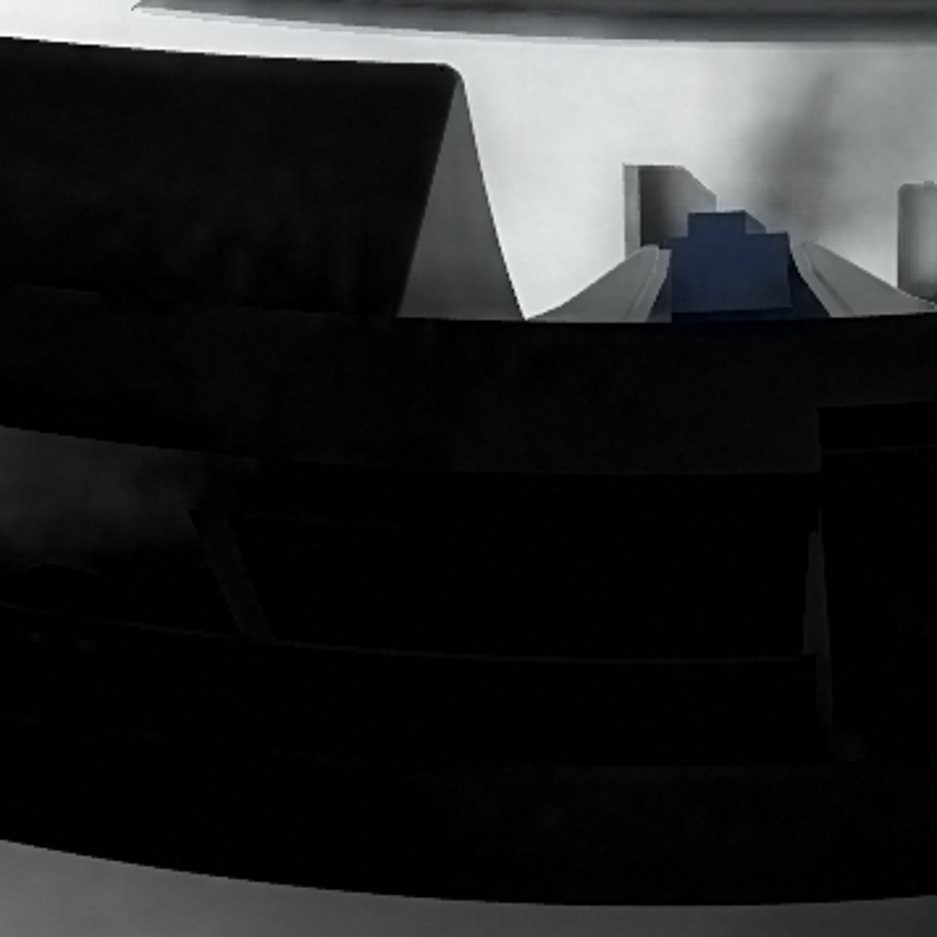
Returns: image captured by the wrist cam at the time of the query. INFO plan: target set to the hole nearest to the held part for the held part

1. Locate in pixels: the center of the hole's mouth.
(670, 240)

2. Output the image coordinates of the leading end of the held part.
(729, 279)

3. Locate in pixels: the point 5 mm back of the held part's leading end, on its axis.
(730, 300)

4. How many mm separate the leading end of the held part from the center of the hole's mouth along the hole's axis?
8.4 mm

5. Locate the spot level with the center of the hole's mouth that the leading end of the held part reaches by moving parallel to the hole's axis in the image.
(736, 245)
